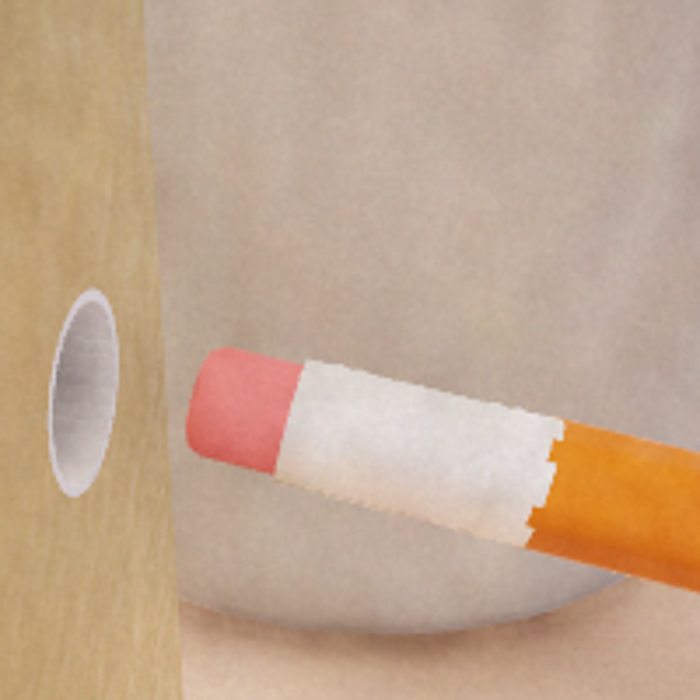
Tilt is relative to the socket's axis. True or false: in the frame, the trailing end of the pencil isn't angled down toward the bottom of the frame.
False

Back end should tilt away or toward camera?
toward

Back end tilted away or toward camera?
away

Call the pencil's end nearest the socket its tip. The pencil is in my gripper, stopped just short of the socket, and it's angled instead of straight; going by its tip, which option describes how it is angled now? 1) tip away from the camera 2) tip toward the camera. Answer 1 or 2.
2
